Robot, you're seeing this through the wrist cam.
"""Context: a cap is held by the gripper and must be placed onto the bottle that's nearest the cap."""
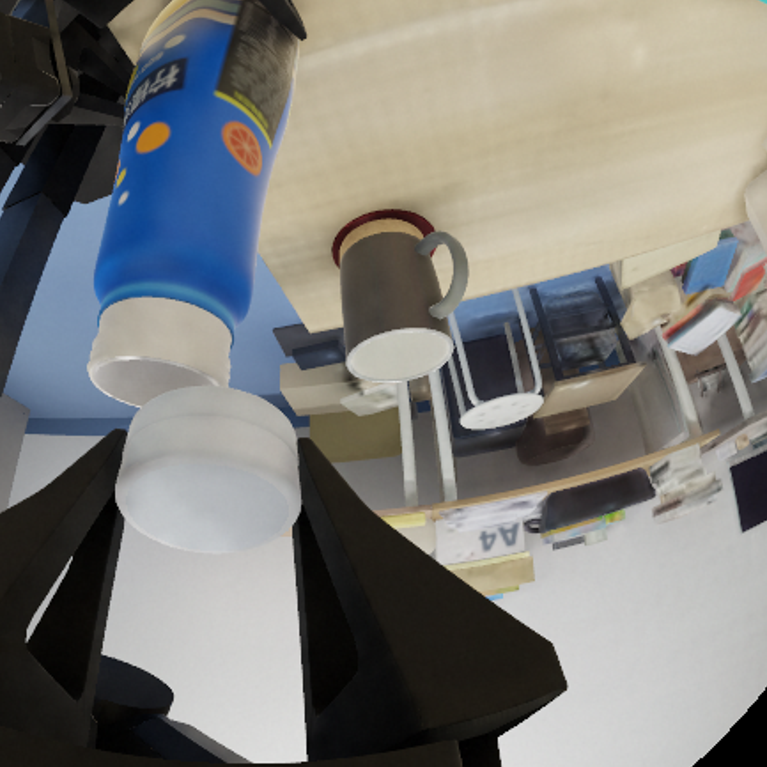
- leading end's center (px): (212, 446)
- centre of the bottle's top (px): (156, 387)
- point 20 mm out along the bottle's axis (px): (144, 466)
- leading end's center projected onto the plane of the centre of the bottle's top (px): (216, 402)
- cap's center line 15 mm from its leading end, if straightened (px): (207, 505)
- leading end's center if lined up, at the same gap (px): (149, 432)
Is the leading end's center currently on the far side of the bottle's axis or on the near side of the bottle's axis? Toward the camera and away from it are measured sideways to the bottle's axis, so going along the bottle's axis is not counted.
far side
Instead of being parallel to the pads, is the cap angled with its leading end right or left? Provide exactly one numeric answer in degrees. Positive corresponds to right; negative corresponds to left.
0
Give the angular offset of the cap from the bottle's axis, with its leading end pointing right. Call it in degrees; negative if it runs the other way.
1
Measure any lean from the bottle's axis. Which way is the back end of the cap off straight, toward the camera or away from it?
Toward the camera, by 25°.
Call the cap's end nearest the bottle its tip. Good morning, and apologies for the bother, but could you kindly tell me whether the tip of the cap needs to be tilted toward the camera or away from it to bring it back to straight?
Toward
